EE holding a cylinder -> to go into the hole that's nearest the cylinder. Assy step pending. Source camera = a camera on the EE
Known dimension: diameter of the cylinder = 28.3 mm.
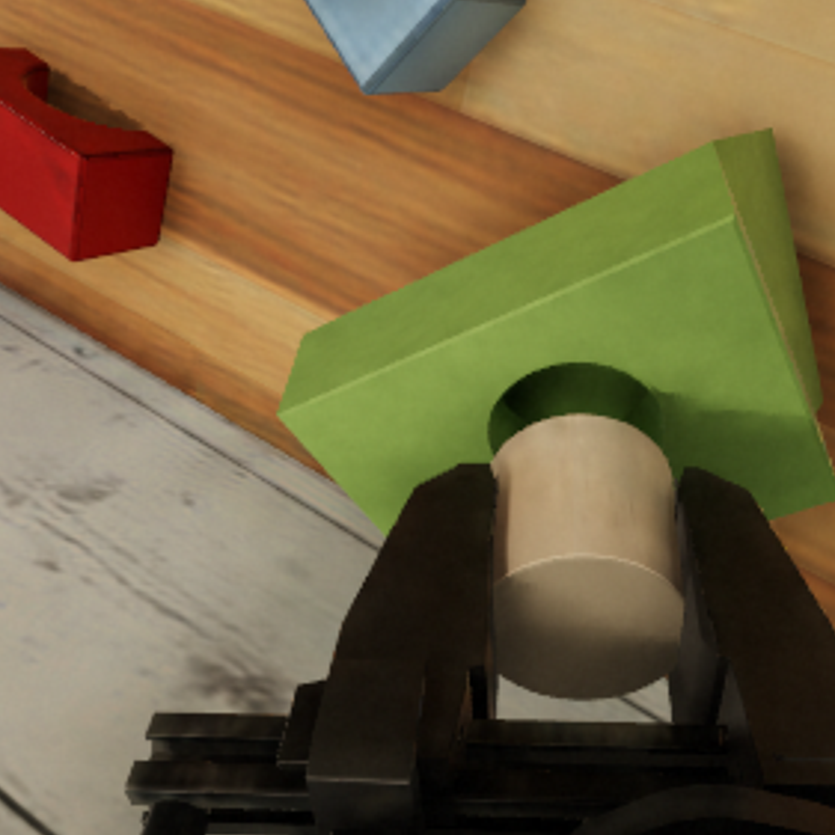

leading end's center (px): (578, 488)
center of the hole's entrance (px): (575, 434)
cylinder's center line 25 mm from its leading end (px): (581, 610)
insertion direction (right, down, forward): [0.04, -0.70, 0.71]
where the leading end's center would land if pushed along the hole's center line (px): (575, 423)
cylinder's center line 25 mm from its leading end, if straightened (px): (583, 618)

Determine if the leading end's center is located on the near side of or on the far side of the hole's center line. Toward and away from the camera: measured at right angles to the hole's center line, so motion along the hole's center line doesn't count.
near side

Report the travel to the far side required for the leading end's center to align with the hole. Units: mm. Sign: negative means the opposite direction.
2

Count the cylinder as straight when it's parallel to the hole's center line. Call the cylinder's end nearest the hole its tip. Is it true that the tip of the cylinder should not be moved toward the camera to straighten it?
No

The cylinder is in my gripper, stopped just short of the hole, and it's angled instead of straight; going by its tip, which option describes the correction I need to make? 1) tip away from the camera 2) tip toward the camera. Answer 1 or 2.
2

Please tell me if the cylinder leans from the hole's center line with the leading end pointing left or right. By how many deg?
0°

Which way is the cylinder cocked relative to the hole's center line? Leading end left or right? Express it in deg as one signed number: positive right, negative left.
0
